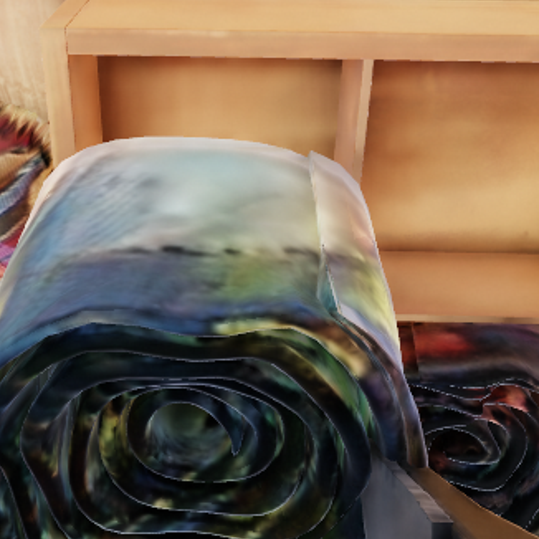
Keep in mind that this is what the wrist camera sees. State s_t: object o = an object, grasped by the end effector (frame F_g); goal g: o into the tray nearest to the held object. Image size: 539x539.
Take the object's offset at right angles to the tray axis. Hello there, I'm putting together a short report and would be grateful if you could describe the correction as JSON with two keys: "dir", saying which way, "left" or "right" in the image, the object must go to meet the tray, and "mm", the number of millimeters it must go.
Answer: {"dir": "right", "mm": 1.1}

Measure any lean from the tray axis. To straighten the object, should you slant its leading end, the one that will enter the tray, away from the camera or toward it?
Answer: away

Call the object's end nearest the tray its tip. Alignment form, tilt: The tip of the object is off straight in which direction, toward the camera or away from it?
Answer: The tip is off straight by 6° toward the camera.
